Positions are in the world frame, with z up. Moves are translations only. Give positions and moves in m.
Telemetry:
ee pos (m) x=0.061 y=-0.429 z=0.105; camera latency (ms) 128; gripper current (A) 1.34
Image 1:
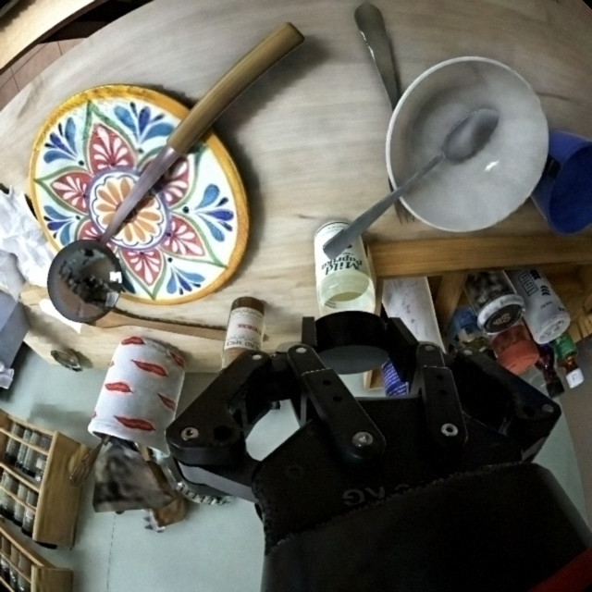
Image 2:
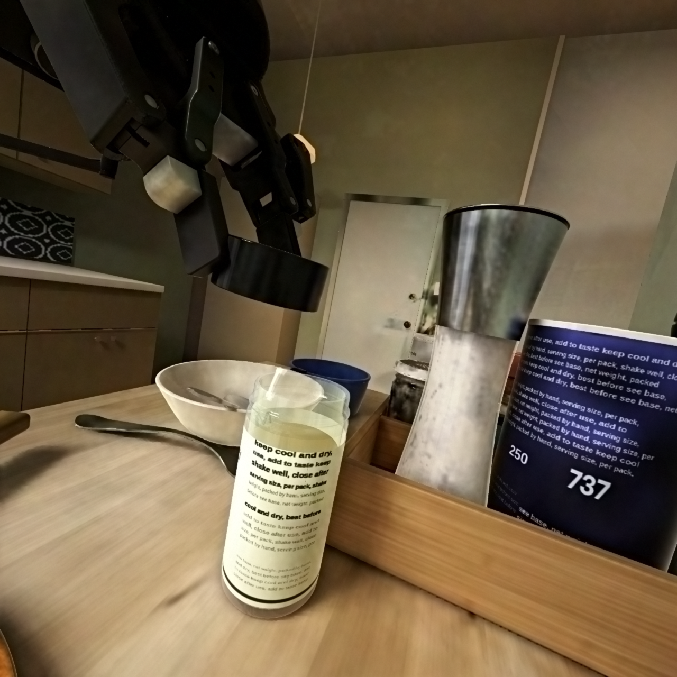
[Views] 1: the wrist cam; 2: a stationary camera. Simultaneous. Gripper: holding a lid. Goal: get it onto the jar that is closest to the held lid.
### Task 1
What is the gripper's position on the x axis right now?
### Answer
0.061 m

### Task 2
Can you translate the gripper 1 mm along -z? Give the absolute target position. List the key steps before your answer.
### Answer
Now at x=0.061 y=-0.429 z=0.105
Move by x=0.000 y=0.000 z=-0.001
x: 0.061 + 0.000 = 0.061
y: -0.429 + 0.000 = -0.429
z: 0.105 - 0.001 = 0.104
Answer: x=0.061 y=-0.429 z=0.104

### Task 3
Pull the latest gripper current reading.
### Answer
1.34 A
